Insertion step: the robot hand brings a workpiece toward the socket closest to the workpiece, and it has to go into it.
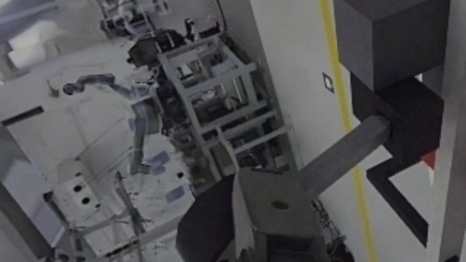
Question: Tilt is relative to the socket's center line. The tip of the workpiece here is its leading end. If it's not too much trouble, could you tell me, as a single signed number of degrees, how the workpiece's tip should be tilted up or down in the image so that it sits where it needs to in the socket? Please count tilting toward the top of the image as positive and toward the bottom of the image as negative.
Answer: -12°
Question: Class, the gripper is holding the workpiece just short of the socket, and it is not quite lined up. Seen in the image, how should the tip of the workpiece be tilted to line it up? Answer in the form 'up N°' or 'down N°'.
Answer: down 12°
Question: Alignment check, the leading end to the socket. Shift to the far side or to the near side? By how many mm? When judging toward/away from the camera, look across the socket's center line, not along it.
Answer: 9 mm to the far side
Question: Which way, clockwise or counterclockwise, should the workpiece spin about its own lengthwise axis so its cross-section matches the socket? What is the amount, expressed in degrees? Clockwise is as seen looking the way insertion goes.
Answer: Can't tell exactly from this view: somewhere between 19° clockwise and 12° counterclockwise. A closer look or another angle would help.
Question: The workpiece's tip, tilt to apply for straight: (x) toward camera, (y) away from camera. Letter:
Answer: x
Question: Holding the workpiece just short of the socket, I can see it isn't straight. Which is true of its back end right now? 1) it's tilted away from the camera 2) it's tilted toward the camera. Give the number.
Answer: 2
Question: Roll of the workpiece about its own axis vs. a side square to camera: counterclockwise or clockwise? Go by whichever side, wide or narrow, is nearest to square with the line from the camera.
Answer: Counterclockwise
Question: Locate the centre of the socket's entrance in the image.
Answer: (383, 125)
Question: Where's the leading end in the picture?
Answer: (386, 122)
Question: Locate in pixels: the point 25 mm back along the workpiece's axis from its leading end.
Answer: (340, 157)
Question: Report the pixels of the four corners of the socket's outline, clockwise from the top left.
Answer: (375, 106), (392, 123), (391, 143), (375, 127)
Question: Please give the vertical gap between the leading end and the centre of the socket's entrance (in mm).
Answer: 2
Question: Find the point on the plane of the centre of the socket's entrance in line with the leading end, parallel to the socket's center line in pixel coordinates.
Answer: (391, 119)
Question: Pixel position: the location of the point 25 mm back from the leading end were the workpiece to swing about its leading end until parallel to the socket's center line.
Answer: (333, 147)
